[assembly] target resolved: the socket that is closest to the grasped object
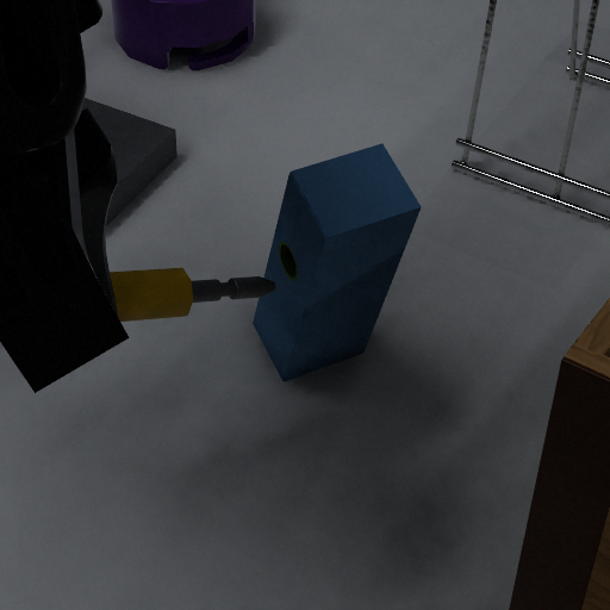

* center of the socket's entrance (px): [288, 261]
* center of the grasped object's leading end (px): [274, 285]
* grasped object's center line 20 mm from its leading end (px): [211, 290]
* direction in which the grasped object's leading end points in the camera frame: [0.83, -0.07, 0.55]
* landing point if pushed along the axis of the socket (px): [301, 276]
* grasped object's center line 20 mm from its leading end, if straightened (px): [209, 307]
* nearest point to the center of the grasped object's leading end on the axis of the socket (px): [261, 270]

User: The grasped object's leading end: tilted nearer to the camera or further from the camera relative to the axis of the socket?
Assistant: further

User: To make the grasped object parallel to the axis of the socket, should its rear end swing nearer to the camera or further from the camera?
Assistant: further

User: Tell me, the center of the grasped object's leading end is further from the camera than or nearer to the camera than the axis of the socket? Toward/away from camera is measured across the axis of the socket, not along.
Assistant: nearer

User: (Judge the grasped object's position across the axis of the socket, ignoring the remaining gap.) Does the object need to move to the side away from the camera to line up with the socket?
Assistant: Yes

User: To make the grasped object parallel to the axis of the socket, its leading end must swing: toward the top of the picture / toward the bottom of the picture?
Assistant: up
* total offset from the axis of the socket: 8.2 mm
